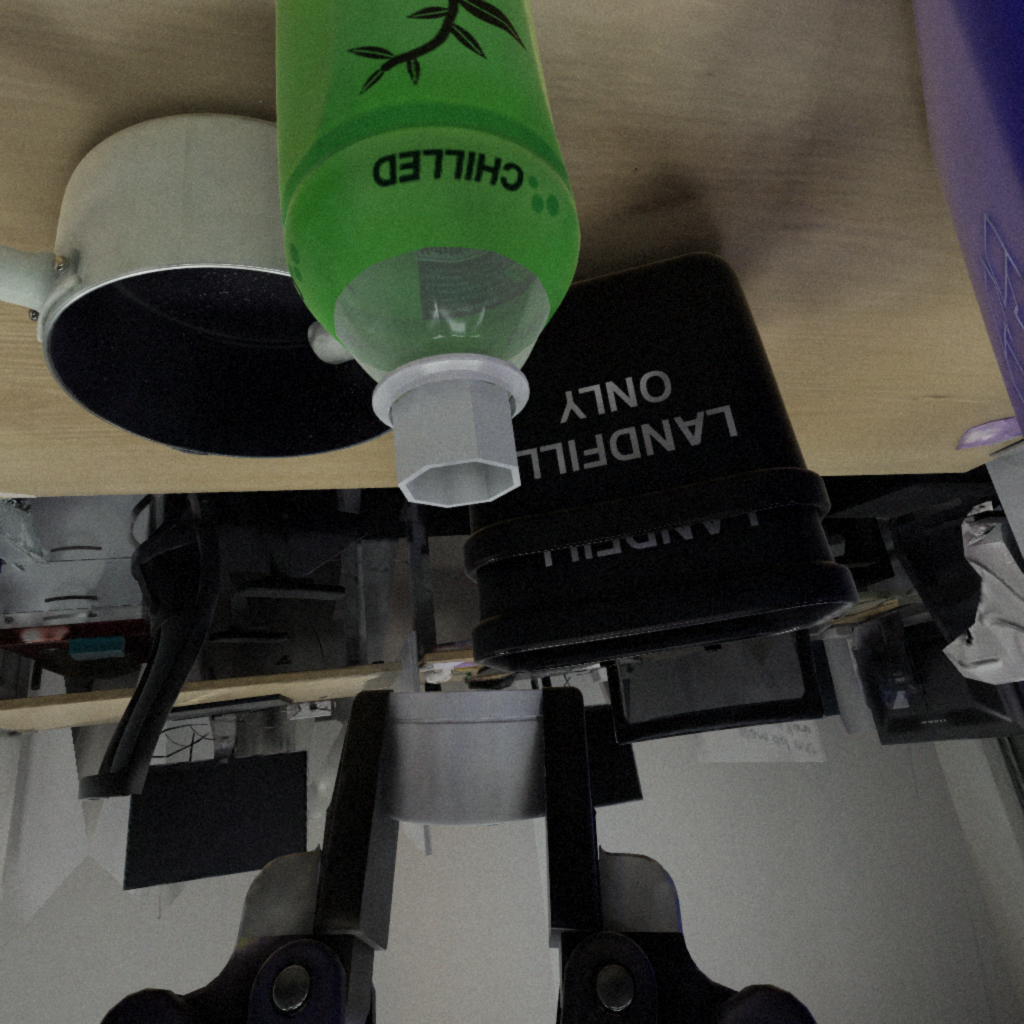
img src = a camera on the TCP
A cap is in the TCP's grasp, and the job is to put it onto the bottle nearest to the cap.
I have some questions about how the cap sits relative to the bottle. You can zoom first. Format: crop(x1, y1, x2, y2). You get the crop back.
crop(230, 390, 840, 1000)
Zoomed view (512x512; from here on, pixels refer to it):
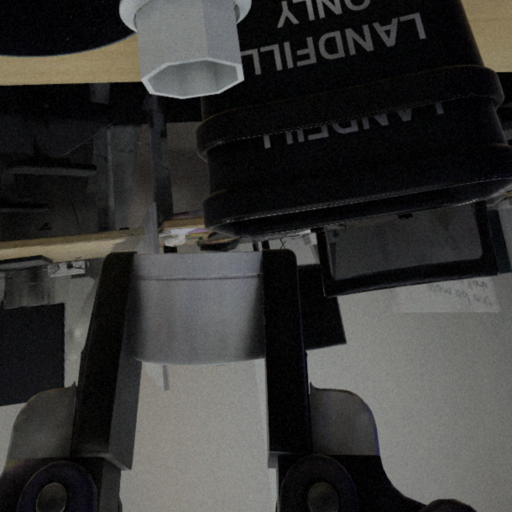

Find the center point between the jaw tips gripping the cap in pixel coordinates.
(202, 266)

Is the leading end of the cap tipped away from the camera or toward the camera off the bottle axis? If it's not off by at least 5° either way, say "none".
none

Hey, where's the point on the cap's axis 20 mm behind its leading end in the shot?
(201, 349)

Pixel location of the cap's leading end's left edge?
(133, 253)

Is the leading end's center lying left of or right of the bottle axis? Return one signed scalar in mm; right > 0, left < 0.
-2.5

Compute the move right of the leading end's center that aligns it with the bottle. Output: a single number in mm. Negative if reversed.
2.5

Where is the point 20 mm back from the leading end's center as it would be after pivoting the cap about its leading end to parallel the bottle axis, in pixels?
(211, 349)

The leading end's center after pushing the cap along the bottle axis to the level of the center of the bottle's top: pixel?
(184, 91)

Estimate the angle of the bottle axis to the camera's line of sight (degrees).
68°

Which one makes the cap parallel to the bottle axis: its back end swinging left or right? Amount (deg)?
Right, 6°

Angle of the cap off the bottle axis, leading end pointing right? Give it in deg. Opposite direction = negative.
6

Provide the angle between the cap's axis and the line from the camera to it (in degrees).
89°

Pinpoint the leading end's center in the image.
(201, 251)

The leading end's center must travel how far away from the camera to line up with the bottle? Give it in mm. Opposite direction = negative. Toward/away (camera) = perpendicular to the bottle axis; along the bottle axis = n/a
-7.1

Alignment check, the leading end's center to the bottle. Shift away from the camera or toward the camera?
Toward

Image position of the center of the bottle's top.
(193, 79)

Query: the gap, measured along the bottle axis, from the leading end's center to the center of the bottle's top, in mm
38.3 mm

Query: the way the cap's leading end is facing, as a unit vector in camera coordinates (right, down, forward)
[-0.02, -0.96, 0.27]
